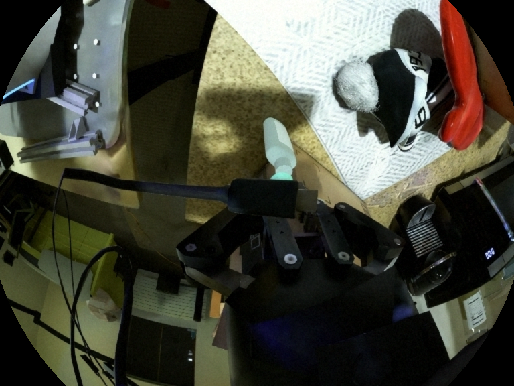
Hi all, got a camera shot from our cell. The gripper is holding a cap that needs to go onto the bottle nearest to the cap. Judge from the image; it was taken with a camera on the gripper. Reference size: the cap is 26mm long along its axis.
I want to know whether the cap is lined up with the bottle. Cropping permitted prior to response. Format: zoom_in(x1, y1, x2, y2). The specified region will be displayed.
zoom_in(230, 140, 330, 240)
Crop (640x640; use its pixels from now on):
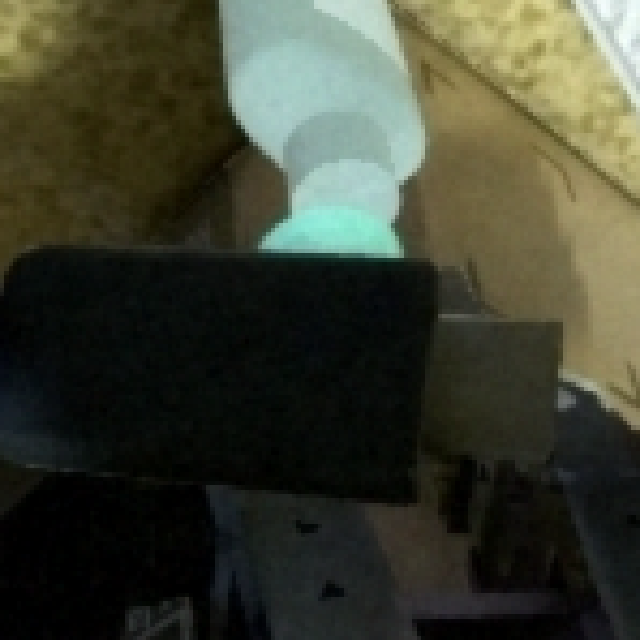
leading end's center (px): x=328, y=262
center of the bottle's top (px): x=346, y=203
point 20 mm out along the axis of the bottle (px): x=362, y=292
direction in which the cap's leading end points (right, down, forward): [-0.02, -0.73, 0.68]
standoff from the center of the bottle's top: 12.7 mm
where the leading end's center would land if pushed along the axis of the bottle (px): x=319, y=208
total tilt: 1°
